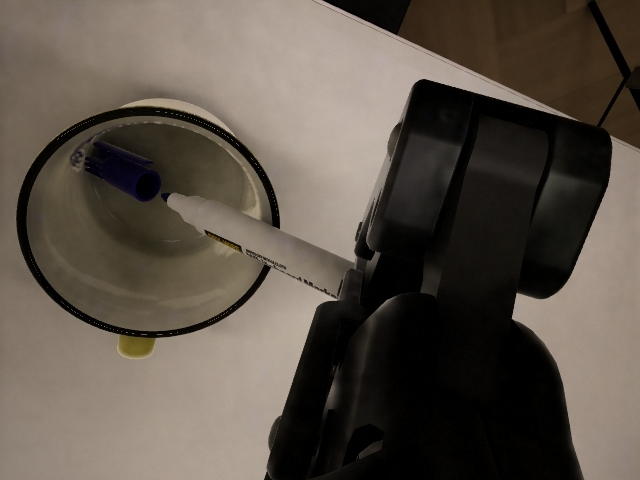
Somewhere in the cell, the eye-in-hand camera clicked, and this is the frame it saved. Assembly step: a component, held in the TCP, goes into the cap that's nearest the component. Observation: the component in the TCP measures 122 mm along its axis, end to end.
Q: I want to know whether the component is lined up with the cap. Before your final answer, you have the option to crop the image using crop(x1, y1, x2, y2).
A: crop(110, 140, 230, 260)
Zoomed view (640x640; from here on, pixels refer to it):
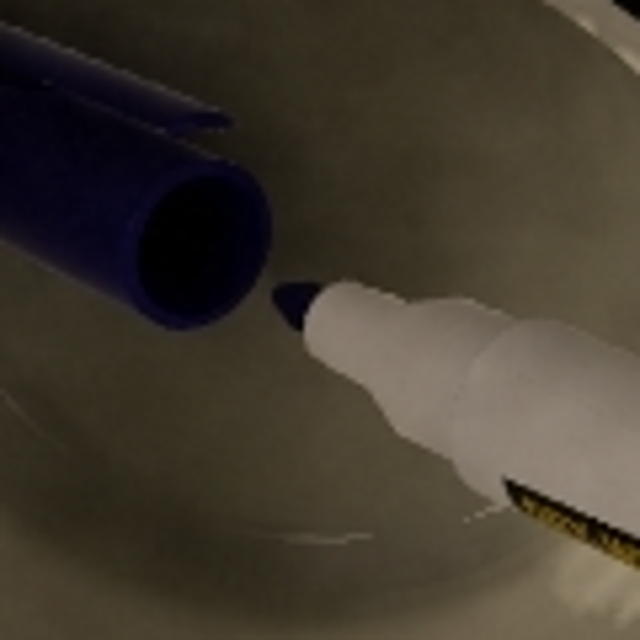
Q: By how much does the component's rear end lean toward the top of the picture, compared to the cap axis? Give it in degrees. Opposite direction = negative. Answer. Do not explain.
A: 0.4
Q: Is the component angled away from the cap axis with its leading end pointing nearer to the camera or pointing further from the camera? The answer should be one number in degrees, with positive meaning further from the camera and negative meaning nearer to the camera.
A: -0.1
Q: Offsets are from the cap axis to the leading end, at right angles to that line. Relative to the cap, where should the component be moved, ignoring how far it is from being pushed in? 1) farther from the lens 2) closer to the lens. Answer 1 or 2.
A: 1
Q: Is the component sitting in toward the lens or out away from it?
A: in
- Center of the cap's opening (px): (201, 246)
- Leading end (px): (277, 293)
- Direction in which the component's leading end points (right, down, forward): [-0.83, -0.36, 0.42]
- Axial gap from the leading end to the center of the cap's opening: 13.1 mm
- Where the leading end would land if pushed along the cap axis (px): (176, 244)
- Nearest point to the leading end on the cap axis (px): (301, 294)
